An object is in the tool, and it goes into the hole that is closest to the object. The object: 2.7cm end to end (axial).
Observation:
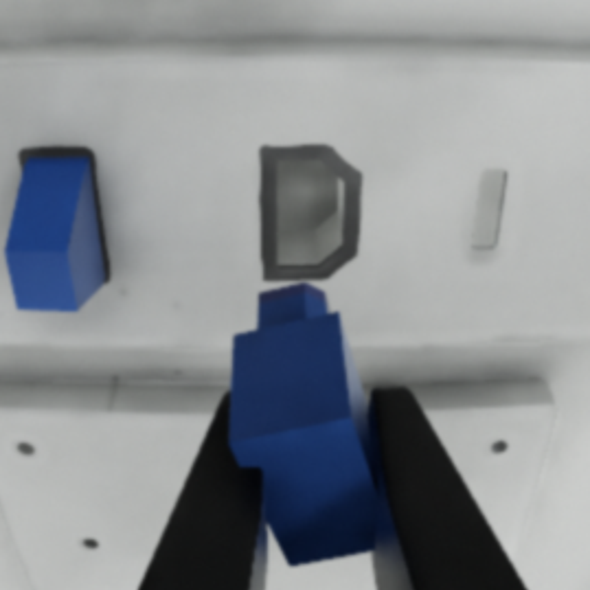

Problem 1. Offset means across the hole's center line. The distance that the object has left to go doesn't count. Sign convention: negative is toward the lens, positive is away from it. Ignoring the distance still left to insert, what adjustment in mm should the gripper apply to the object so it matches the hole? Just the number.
-3.6
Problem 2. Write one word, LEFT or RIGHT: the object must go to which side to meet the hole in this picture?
RIGHT
